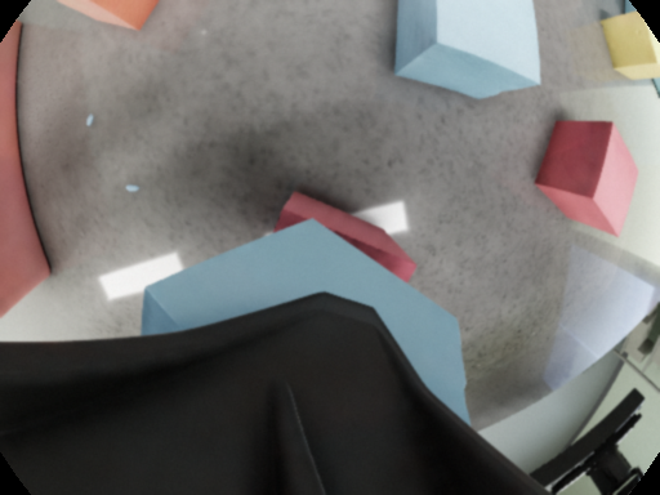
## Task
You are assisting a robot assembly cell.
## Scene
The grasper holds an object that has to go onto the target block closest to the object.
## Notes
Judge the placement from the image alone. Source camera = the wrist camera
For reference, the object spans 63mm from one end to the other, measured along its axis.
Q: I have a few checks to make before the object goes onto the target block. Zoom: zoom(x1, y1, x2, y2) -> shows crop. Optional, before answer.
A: zoom(140, 110, 490, 460)
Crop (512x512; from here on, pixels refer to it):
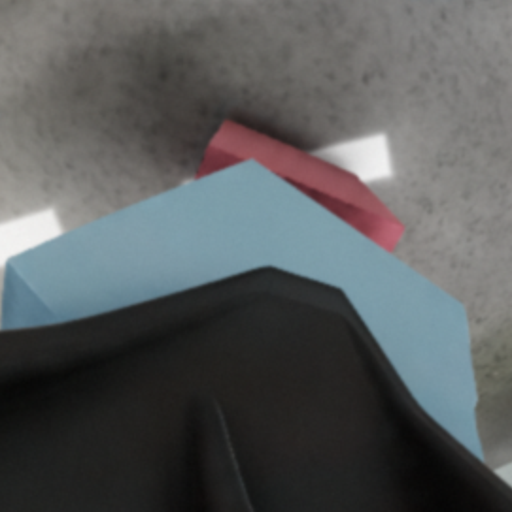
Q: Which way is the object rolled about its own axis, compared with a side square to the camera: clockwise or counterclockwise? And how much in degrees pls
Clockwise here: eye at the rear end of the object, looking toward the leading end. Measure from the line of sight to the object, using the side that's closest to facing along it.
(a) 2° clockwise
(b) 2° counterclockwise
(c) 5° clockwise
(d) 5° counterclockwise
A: c
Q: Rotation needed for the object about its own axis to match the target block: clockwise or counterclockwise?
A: counterclockwise
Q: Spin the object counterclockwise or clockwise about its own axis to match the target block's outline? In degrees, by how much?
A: counterclockwise, 6°
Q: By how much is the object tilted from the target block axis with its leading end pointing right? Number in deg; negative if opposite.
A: 23
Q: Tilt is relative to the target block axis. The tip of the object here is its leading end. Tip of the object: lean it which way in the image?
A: Left
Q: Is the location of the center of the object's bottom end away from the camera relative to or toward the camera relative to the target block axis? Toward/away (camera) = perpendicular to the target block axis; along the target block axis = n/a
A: away
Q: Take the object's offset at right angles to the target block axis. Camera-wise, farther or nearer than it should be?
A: Farther
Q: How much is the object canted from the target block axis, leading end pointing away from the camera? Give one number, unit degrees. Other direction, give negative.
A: 7
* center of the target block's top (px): (268, 278)
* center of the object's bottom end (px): (290, 323)
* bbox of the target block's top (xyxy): [141, 141, 407, 375]
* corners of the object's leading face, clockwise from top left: (250, 156), (465, 304), (320, 439), (161, 326)
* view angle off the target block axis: 30°
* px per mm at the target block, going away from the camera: 3.0
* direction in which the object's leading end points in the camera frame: [0.34, -0.23, 0.91]
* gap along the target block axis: 18 mm
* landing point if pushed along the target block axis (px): (285, 285)
